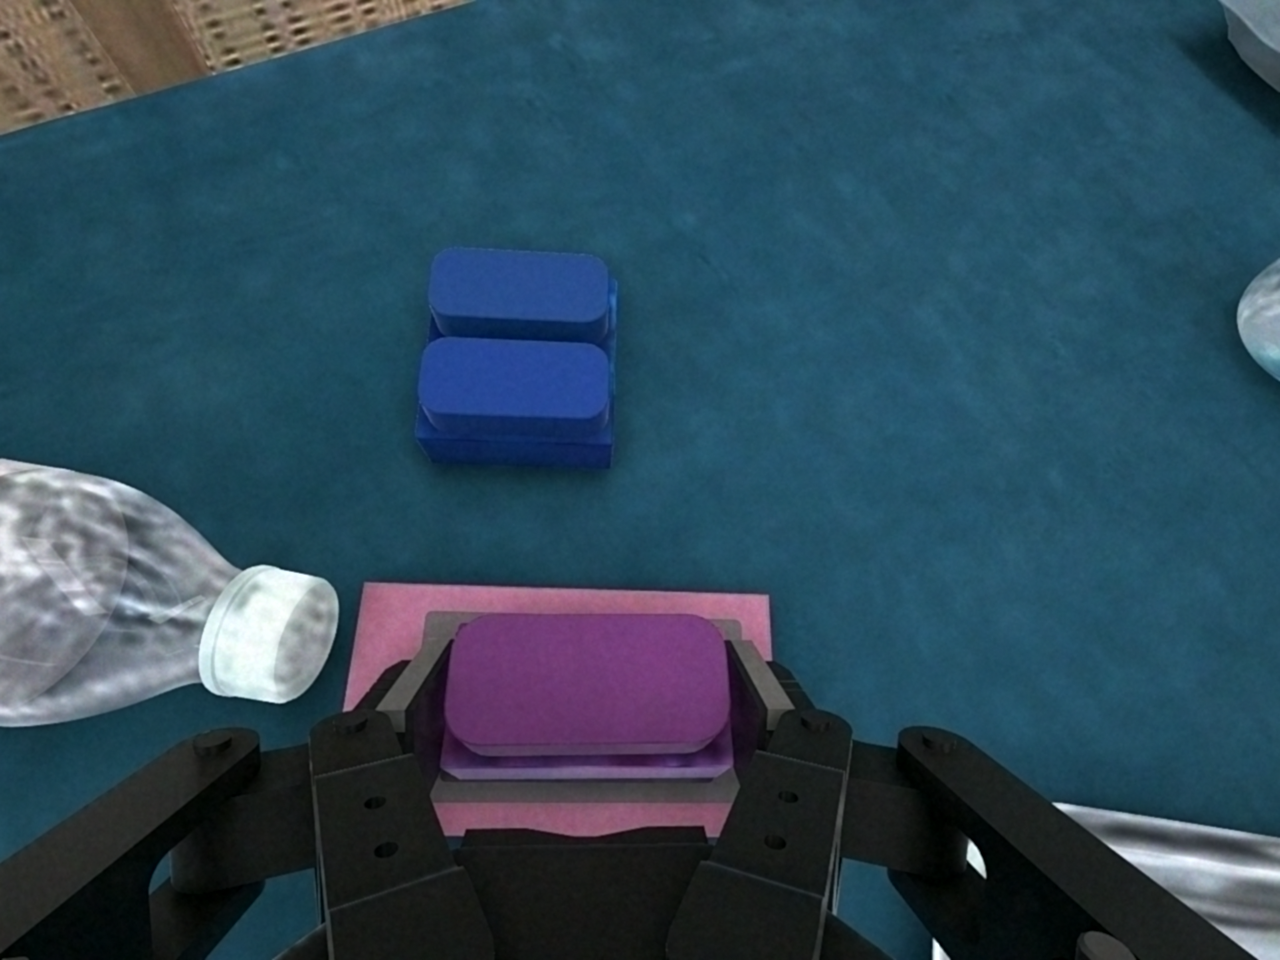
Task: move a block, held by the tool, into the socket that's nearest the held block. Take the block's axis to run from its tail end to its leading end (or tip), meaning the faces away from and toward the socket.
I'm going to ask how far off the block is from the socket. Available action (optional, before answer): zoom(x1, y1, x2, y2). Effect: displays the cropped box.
zoom(270, 390, 840, 960)
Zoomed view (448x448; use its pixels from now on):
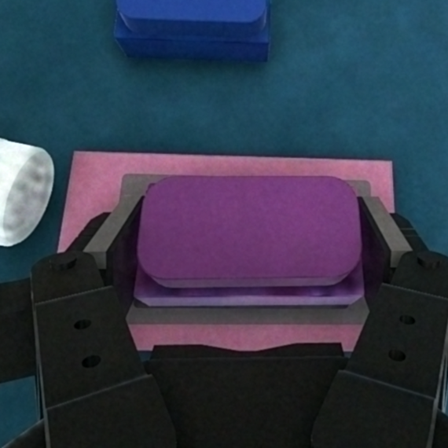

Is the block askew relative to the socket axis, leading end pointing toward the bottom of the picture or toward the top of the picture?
Down

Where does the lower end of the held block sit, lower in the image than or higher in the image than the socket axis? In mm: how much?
Lower, 1.5 mm

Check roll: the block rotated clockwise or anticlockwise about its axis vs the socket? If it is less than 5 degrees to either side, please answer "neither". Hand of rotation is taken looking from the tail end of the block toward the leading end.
neither

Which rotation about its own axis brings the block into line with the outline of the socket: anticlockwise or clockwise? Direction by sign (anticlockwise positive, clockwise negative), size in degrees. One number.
-1
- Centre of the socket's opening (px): (245, 247)
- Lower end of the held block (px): (253, 252)
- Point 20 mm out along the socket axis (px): (244, 247)

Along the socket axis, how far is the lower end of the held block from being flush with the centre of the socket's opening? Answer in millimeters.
Can't tell exactly from nearly end-on: about 0 to 17 mm. A side view would settle it.
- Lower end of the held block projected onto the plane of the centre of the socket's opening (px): (252, 252)
